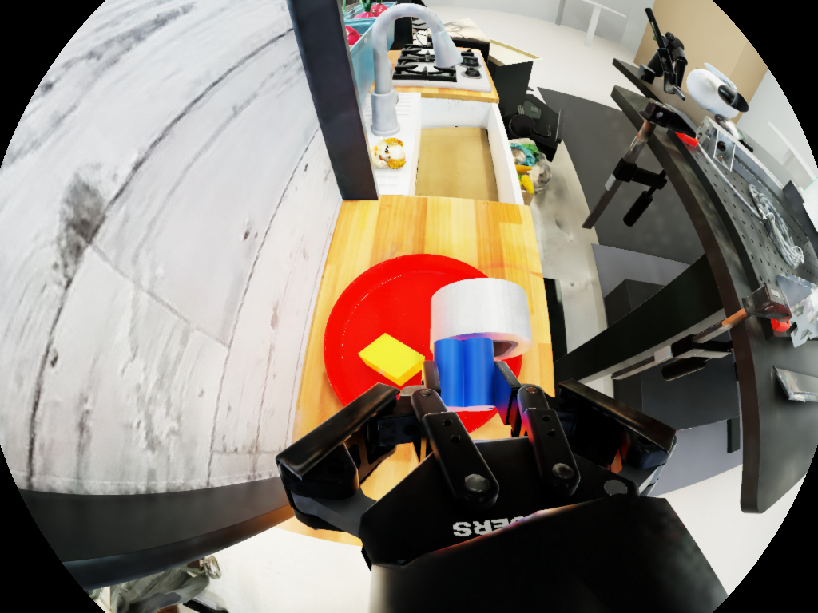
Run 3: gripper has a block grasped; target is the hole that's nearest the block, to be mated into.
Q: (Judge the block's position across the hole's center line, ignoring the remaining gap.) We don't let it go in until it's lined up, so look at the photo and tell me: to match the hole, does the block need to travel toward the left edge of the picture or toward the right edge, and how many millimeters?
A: Toward the right edge, 12.0 mm
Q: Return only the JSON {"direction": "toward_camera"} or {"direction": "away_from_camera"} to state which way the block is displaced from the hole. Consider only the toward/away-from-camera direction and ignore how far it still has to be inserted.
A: {"direction": "toward_camera"}
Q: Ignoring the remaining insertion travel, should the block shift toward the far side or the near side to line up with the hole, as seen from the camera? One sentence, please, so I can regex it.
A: It should shift toward the far side.
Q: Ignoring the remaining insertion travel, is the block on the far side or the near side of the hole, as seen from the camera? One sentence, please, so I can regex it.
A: It is on the near side.
